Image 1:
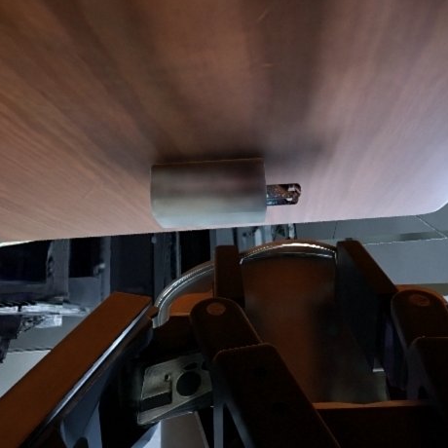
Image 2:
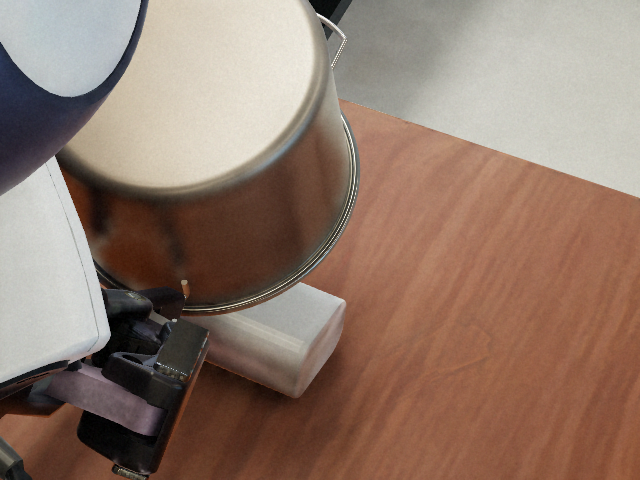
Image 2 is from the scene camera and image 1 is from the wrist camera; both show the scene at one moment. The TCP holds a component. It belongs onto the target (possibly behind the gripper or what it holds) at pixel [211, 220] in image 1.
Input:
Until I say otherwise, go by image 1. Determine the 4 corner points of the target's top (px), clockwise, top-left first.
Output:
(150, 216), (267, 210), (265, 224), (162, 229)
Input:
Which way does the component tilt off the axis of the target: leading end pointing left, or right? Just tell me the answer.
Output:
left
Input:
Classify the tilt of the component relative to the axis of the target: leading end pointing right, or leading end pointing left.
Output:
left
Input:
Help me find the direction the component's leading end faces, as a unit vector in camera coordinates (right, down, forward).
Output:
[-0.06, -0.75, 0.66]
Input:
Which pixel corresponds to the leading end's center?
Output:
(270, 310)
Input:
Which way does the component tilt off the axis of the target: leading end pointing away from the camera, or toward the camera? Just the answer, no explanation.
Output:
away
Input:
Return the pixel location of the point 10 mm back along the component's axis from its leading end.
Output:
(273, 333)
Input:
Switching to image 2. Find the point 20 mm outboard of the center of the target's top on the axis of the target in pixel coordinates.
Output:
(268, 251)
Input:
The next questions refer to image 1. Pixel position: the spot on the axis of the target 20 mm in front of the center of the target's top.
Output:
(213, 266)
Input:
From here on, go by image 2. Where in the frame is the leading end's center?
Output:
(211, 183)
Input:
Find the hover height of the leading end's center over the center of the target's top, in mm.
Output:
38.7
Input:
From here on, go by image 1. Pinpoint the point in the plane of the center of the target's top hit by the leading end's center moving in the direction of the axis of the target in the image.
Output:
(263, 217)
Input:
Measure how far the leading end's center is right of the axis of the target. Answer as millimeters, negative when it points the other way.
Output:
22.8
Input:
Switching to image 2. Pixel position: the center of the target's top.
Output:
(262, 297)
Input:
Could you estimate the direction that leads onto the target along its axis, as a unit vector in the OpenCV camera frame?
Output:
[-0.12, 0.76, 0.64]
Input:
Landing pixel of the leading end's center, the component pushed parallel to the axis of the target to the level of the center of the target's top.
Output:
(200, 273)
